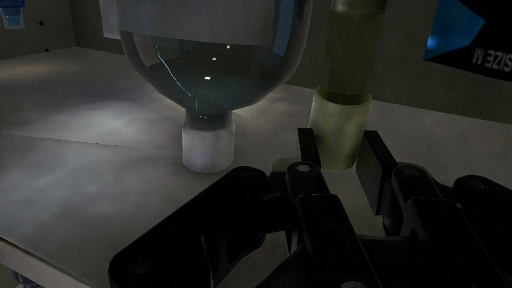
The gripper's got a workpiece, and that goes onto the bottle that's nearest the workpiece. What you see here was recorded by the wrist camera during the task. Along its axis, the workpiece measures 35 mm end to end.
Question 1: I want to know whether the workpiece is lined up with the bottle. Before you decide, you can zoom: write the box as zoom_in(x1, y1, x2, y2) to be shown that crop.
zoom_in(250, 10, 400, 160)
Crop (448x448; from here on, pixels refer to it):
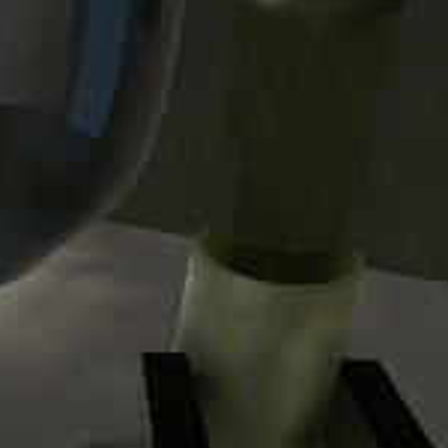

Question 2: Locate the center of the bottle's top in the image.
(282, 231)

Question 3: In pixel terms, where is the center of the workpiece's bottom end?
(279, 248)

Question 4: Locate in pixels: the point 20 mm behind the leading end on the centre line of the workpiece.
(257, 365)

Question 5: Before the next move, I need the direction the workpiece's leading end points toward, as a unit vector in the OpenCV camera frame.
[0.04, -0.82, -0.57]

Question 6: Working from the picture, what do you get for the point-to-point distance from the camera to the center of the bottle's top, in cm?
16.2 cm

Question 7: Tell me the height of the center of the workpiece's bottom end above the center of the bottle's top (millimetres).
3 mm

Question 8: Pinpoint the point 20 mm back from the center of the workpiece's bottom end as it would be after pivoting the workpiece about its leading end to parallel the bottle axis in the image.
(259, 374)

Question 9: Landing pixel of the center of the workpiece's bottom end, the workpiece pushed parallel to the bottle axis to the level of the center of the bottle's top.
(282, 230)

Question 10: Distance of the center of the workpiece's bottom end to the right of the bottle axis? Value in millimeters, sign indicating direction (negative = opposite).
0

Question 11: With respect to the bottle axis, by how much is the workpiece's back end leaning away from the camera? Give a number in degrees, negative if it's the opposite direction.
9
